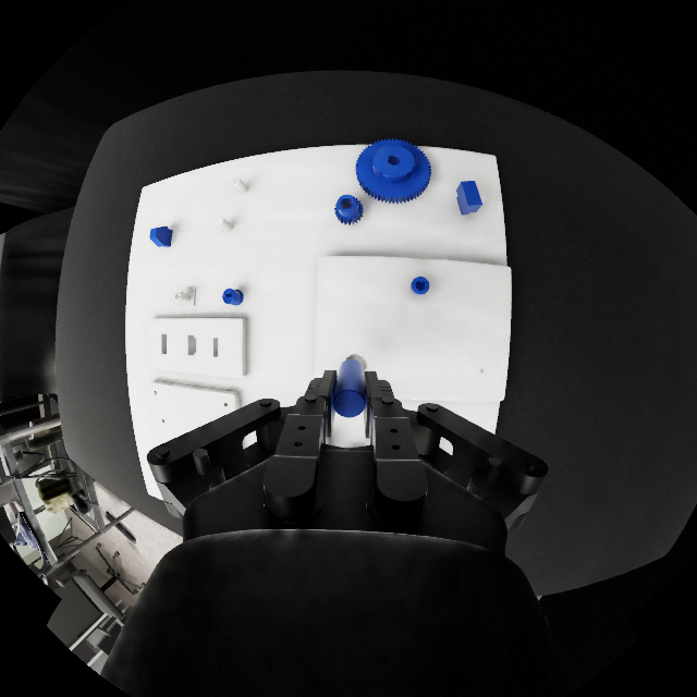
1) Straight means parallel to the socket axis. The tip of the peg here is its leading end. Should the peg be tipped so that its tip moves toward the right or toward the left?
Its tip should move toward the right.
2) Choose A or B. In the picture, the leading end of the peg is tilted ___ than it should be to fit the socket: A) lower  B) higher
B
